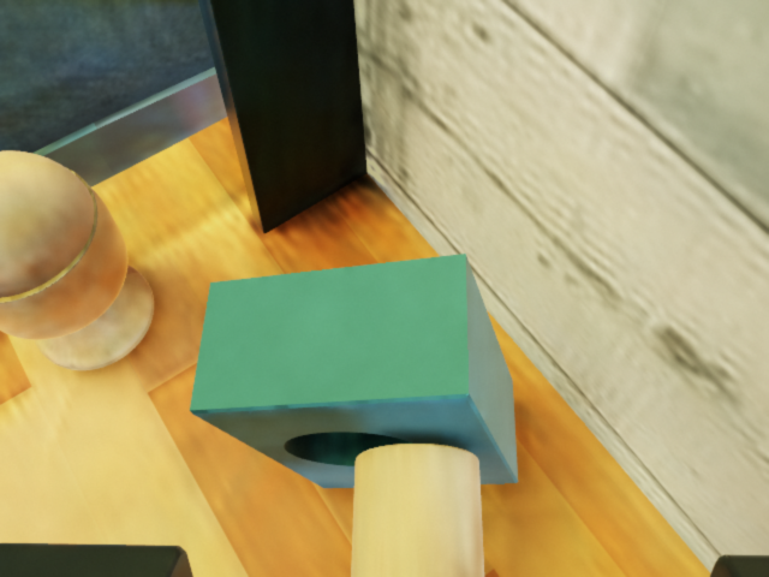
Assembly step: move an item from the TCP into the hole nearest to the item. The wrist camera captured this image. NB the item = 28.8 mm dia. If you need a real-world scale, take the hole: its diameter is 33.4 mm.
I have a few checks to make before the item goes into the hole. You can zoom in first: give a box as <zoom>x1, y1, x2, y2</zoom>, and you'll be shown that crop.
<zoom>299, 107, 769, 577</zoom>
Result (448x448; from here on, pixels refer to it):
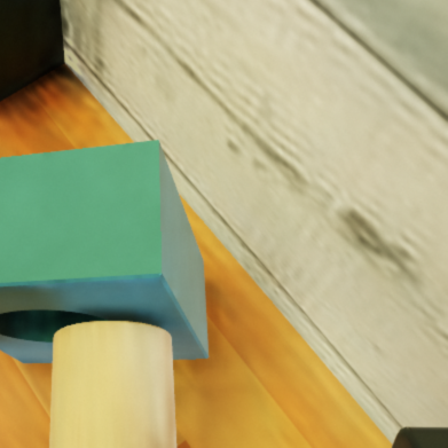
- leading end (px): (112, 335)
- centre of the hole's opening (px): (51, 327)
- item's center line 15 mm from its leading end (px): (112, 399)
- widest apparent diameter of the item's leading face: 118 px
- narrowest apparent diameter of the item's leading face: 30 px
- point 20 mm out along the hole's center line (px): (46, 410)
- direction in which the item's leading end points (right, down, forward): [0.02, -0.88, 0.47]
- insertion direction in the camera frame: [0.03, -0.89, 0.45]
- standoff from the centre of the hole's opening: 2.9 mm
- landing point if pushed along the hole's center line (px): (112, 323)
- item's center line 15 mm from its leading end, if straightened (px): (111, 399)
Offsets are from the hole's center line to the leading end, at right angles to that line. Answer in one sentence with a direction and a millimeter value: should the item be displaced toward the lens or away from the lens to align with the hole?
It should be displaced 5.8 mm away from the lens.
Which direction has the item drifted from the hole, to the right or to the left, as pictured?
It has drifted to the right.
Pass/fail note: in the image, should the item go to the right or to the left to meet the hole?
To the left
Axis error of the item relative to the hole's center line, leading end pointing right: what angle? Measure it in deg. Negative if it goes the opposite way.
-1
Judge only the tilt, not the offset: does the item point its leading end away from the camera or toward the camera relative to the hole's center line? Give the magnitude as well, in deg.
1° away
